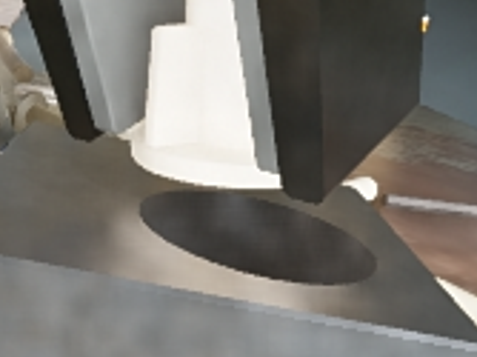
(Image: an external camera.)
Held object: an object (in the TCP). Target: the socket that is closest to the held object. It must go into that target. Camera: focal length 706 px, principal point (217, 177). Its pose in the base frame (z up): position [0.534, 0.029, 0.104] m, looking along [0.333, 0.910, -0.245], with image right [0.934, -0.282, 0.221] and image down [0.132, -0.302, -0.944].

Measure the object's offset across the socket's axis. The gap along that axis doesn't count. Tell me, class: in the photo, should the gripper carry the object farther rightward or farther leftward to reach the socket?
It should carry it farther rightward.

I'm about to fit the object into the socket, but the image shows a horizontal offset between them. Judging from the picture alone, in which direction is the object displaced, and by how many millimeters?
Left, 4.1 mm.

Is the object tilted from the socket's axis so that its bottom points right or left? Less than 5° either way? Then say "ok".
right

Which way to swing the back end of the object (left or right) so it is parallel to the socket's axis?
right

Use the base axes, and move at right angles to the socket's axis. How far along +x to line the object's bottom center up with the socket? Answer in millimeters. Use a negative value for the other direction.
3.9

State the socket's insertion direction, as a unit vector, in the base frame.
[0.00, 0.00, -1.00]

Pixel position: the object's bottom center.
(238, 156)

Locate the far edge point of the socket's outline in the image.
(263, 199)

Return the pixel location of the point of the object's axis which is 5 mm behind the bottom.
(240, 112)

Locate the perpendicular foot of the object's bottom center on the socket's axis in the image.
(274, 164)

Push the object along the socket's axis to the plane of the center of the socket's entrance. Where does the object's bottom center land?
(222, 223)

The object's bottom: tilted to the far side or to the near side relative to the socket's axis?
far side

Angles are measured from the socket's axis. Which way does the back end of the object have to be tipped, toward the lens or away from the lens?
Away from the lens

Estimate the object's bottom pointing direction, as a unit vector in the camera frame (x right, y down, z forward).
[-0.04, 0.96, 0.29]

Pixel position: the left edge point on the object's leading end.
(134, 149)

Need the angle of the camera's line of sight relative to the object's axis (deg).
75

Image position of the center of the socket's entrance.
(257, 231)

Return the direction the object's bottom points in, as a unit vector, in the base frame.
[0.19, -0.01, -0.98]

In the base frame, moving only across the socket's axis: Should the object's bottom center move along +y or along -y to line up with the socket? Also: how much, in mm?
1.3 mm -y

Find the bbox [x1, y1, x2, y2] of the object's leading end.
[131, 131, 346, 189]

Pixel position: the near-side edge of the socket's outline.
(250, 274)

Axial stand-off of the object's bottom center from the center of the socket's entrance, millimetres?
8.0 mm

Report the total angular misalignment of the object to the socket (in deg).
11
